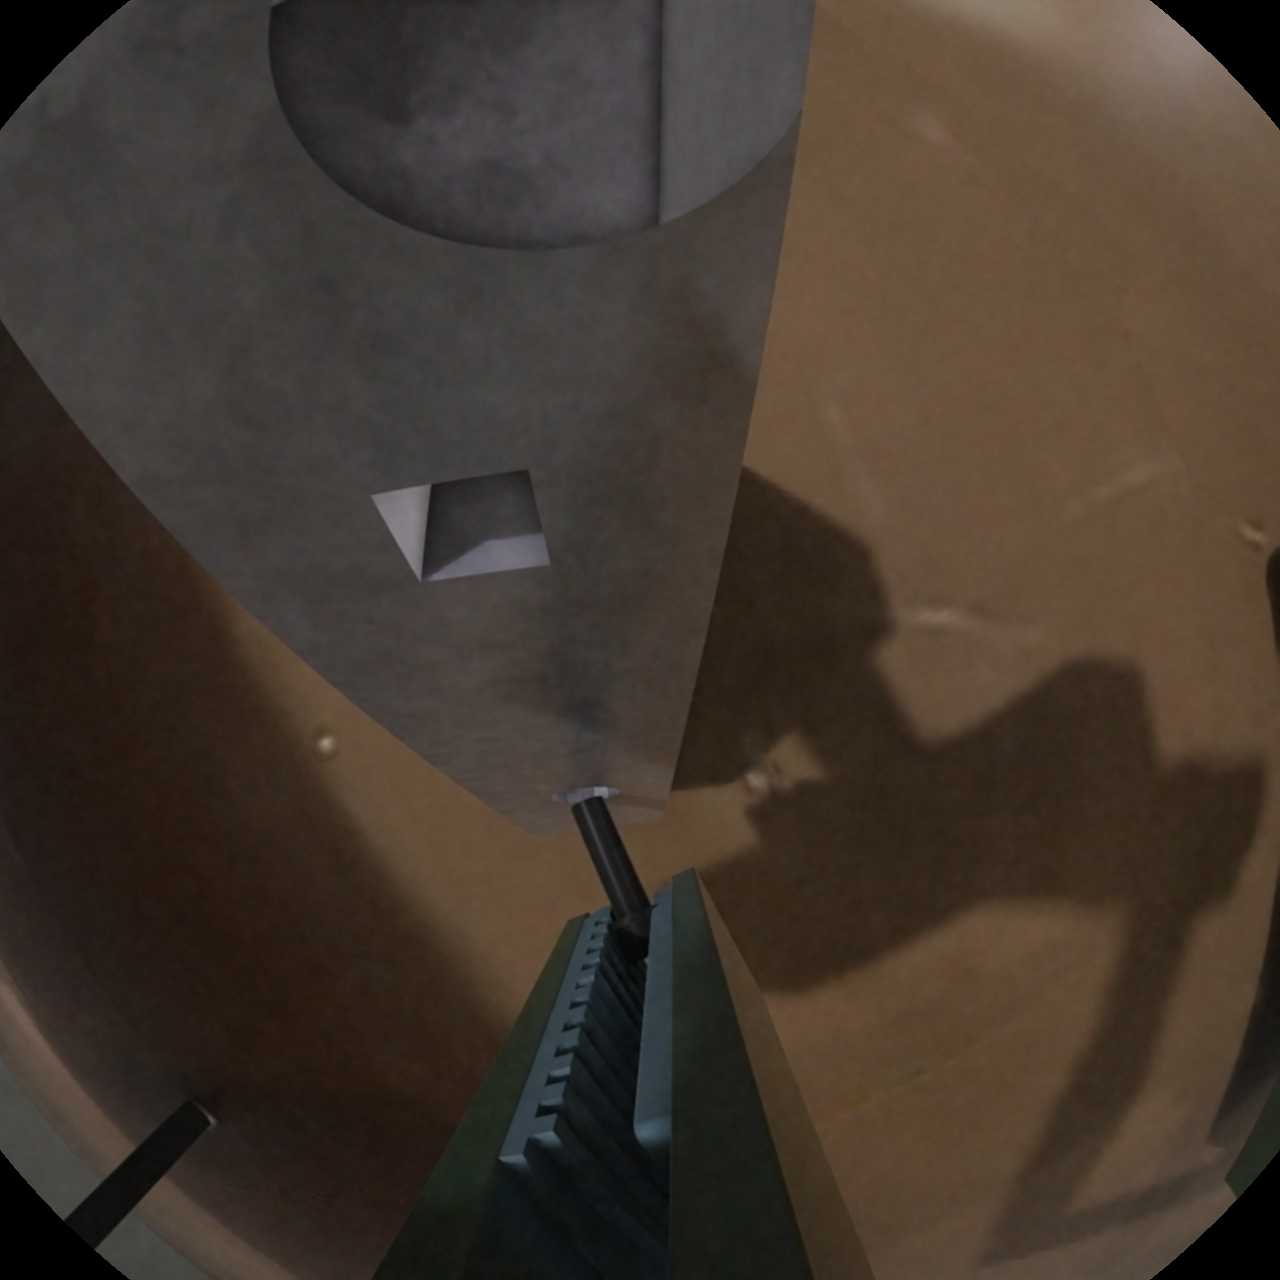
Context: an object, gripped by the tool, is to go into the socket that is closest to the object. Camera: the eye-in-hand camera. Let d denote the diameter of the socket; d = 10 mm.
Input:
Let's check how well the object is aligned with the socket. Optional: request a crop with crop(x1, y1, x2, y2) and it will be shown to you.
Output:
crop(450, 730, 730, 1010)
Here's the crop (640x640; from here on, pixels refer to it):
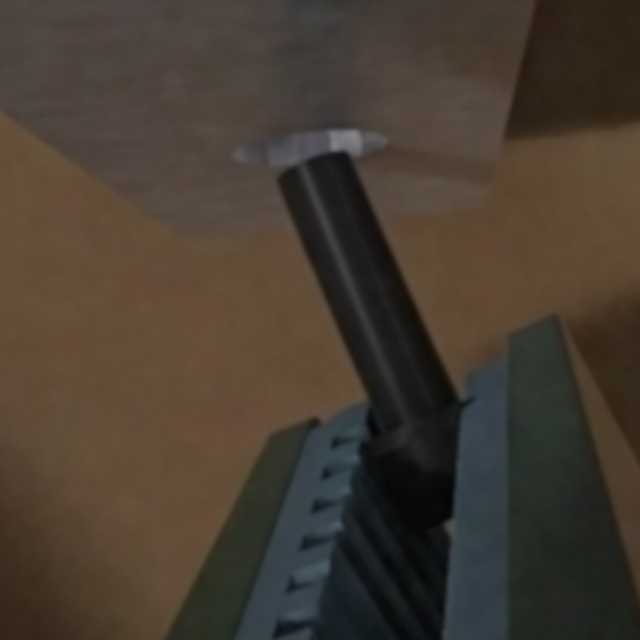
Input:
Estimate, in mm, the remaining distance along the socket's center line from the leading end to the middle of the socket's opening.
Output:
1.6 mm
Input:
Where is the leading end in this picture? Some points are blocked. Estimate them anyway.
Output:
(312, 167)
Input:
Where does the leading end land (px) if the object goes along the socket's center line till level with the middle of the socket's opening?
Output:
(310, 142)
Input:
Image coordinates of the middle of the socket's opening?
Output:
(309, 149)
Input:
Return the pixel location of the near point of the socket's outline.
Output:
(308, 132)
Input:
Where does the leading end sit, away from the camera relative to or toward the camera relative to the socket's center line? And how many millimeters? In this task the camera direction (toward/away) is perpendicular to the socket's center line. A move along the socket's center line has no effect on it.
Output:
toward, 2.0 mm
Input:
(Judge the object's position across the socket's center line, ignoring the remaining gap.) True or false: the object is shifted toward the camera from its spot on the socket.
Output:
True
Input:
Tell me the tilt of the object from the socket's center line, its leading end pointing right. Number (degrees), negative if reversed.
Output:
-16
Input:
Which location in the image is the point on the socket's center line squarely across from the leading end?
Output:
(312, 173)
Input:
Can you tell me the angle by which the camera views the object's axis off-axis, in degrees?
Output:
76°
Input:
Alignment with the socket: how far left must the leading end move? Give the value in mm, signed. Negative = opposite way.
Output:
+0.1
